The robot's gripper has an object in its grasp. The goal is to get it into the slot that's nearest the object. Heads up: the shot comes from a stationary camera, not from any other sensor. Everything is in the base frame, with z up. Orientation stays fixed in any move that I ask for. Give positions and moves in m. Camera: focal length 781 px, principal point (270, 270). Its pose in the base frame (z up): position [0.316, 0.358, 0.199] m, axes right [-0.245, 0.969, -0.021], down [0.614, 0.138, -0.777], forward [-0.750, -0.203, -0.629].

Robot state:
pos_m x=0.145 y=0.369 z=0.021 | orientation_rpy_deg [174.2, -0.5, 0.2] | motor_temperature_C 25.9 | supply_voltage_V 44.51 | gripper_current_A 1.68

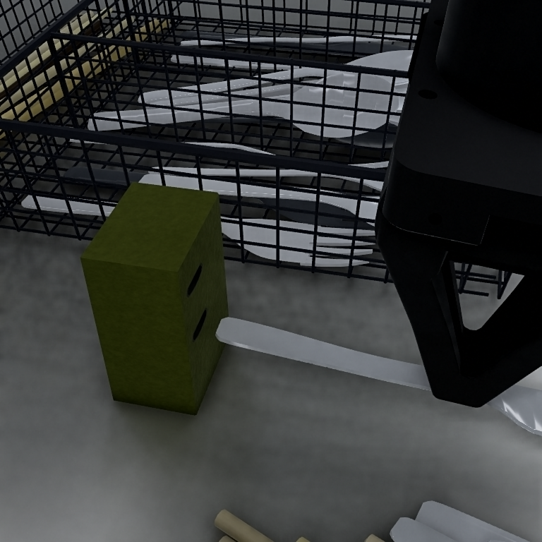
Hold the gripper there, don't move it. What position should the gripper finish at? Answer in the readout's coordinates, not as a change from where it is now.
x=0.145 y=0.369 z=0.021

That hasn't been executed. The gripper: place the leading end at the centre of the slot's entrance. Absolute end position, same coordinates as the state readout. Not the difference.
x=0.145 y=0.363 z=0.021
